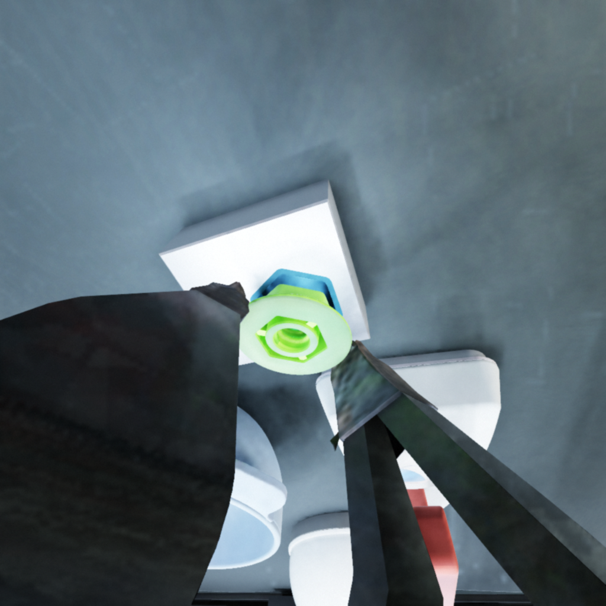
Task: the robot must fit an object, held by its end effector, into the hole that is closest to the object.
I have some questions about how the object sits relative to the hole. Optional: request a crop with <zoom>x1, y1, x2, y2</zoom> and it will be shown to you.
<zoom>230, 220, 390, 380</zoom>
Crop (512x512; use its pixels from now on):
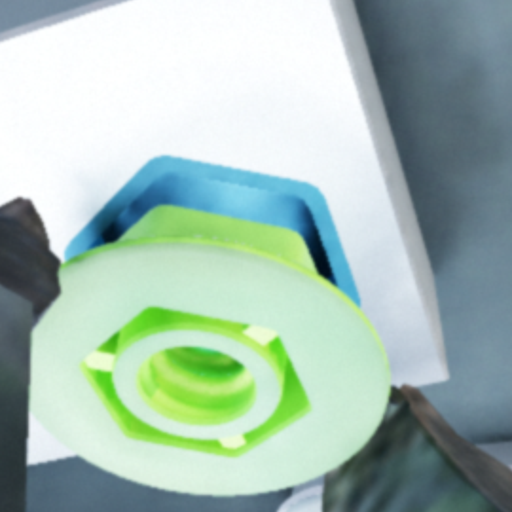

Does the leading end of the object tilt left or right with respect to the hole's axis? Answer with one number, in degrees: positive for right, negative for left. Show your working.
Leading end at (210, 299)
10 mm back along its center line: (198, 372)
If it were straight, that would be at (201, 364)
The difference has a component of 1.6 px left
At about 10.34 px/mm, that's 1.6 / 10.34 = 0.2 mm
Its back end leans asin(0.2 / 10) = 1° that way, so its leading end points right
So: 1

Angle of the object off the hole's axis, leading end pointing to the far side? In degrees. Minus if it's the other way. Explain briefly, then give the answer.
Leading end at (210, 299)
10 mm back along its center line: (198, 372)
If it were straight, that would be at (201, 364)
The difference has a component of 9.0 px to the far side
At about 7.63 px/mm, that's 9.0 / 7.63 = 1.2 mm
Its back end leans asin(1.2 / 10) = 7° that way, so its leading end points to the near side
So: -7

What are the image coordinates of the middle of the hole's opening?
(213, 281)

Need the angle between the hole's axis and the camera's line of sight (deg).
38°

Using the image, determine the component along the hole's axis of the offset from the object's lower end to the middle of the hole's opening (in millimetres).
2.9 mm

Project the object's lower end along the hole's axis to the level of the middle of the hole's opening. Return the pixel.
(212, 282)
